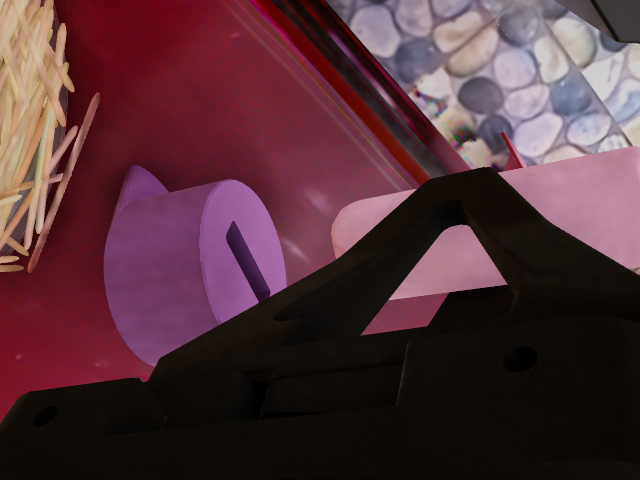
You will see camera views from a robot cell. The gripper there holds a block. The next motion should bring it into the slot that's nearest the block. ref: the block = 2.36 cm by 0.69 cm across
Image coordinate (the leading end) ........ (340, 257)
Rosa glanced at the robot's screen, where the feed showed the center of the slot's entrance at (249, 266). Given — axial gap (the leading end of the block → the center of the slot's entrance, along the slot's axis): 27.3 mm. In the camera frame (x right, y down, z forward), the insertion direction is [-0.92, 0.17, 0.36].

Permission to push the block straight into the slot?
No. Tilt the block's back end 5 degrees away from the camera, pivoting on its leading end. Twist it 7 degrees counterclockwise, as seen from its back end. Move the block 1.7 mm up in the image and 7.7 mm away from the camera. Then push it straight in.

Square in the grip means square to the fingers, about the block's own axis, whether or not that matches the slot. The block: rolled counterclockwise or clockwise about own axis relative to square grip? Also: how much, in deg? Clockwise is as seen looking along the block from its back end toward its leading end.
Clockwise, 7 degrees

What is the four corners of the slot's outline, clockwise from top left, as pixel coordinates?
(233, 219), (271, 292), (263, 311), (224, 237)

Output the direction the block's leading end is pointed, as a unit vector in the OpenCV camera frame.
[-0.89, 0.16, 0.44]

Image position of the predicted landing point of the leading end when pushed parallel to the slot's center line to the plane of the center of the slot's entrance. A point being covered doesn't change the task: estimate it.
(236, 275)

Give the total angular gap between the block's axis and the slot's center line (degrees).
5 degrees
